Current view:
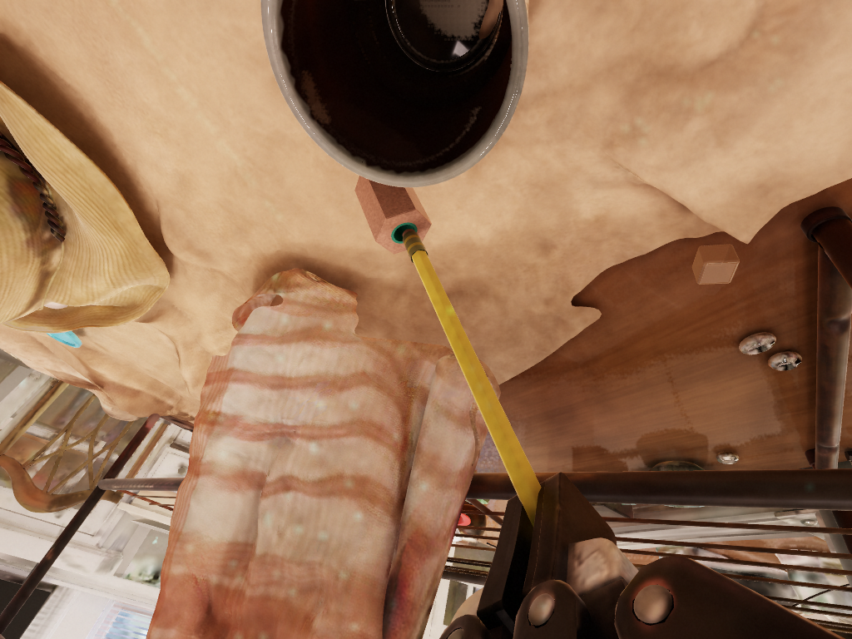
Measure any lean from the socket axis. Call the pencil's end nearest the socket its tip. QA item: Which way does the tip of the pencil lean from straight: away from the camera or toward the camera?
The tip leans 9° away from the camera.
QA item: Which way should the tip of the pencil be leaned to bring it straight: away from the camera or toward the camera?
The tip should be leaned 9° toward the camera.
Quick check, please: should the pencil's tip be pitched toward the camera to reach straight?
Yes
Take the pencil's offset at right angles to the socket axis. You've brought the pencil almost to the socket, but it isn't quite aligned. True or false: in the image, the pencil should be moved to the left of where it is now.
True
